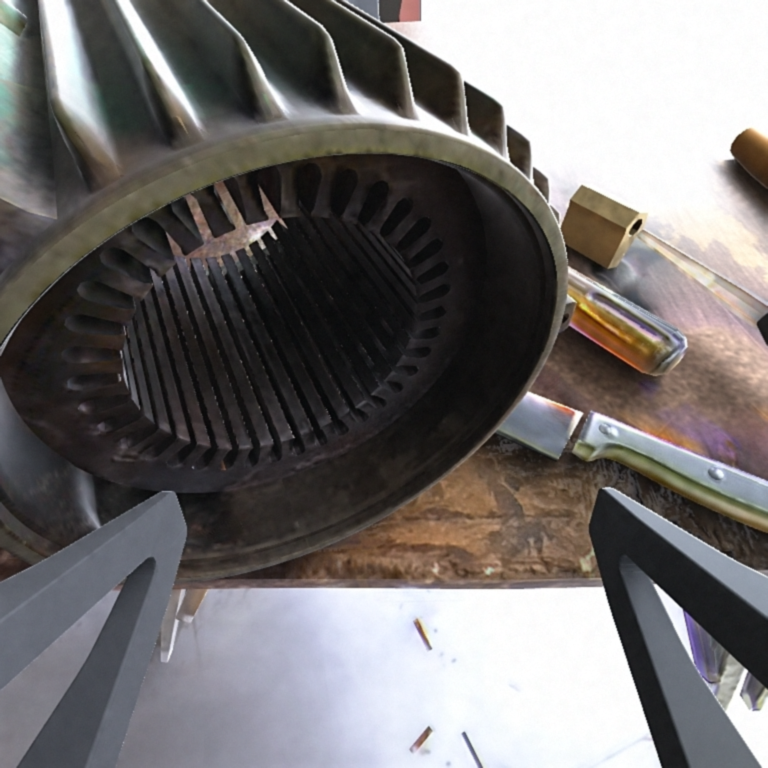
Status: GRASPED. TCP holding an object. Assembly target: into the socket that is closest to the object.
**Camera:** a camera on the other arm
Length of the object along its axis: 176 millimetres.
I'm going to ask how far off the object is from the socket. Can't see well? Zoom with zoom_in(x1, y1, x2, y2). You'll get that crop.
zoom_in(620, 200, 720, 300)
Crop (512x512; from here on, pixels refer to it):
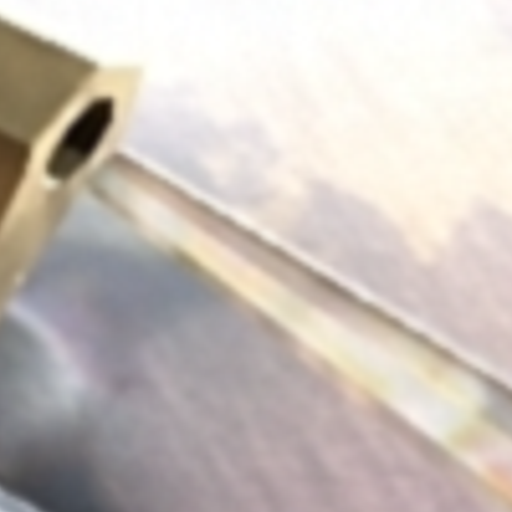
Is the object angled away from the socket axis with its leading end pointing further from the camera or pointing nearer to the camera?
Further
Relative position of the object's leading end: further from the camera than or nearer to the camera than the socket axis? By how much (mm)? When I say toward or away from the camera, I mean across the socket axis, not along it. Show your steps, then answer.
Leading end at [109, 170], socket at [79, 142]
Gap along the axis ≈ 3.4 mm
Pushed straight in, it lands at [84, 158]
Its miss has a component of 13.9 px further from the camera
Scale that way ≈ 3.14 px/mm
Offset = 13.9 / 3.14 = 4.4 mm
Final answer: Further, 4.4 mm
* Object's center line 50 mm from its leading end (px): [448, 404]
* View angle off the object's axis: 62°
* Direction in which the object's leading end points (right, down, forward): [-0.43, -0.70, 0.58]
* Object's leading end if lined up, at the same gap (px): [103, 154]
